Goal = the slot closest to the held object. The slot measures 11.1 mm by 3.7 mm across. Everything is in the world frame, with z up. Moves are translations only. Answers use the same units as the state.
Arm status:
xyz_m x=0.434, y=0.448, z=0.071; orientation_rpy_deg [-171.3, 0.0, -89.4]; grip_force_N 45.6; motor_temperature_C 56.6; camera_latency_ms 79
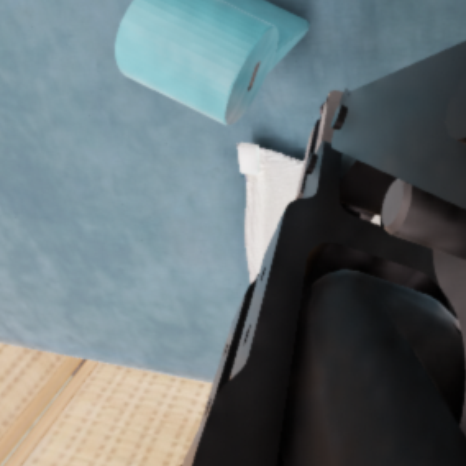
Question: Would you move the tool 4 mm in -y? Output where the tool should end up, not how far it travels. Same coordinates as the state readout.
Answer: x=0.434, y=0.444, z=0.071
